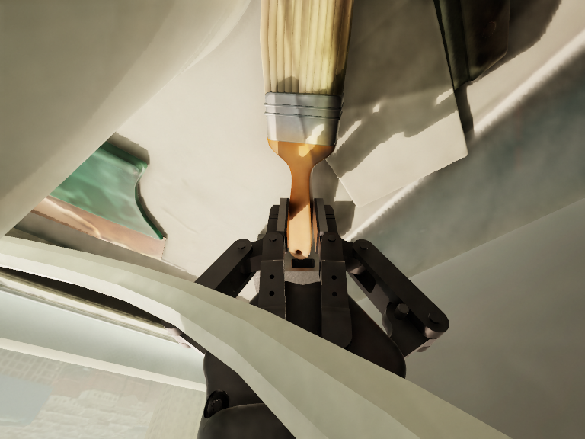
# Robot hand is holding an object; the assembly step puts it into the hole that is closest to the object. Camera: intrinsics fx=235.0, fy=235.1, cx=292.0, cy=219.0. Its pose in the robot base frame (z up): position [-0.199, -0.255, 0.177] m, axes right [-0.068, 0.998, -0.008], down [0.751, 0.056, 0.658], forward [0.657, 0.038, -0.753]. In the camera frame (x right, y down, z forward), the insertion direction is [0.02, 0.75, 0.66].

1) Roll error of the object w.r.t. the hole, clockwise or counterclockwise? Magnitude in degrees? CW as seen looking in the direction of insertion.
clockwise, 14.8 degrees
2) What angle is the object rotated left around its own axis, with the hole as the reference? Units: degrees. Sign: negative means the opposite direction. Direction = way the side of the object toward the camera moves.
14.8
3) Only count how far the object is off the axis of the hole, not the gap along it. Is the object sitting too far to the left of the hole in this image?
Yes
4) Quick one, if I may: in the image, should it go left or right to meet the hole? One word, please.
right
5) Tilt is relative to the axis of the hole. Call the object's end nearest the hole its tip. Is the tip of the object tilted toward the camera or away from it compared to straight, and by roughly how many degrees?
Away from the camera, 2.9°
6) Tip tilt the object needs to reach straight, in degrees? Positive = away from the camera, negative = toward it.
-2.9°
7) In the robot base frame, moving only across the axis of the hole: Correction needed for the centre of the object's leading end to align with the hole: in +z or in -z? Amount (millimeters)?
+z, 7.6 mm
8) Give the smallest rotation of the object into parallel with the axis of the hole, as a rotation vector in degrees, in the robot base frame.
[0, -3, 0]
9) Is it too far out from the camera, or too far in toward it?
Too far out from the camera, 7.5 mm.
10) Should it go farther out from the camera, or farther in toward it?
Farther in toward the camera, 7.5 mm.
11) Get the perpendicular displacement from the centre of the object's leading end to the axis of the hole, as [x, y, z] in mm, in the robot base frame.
[-0.2, 2.1, 7.6]
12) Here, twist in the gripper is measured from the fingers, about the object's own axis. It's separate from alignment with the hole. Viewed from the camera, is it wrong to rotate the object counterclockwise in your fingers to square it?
No
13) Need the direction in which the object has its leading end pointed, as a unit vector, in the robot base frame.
[0.99, 0.09, -0.05]
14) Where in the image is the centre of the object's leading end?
(300, 256)
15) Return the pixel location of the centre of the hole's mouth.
(302, 263)
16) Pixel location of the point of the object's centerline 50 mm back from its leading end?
(300, 217)
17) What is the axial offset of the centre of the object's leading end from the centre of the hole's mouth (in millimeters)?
1.1 mm
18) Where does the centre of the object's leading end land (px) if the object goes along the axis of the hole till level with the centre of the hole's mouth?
(300, 256)
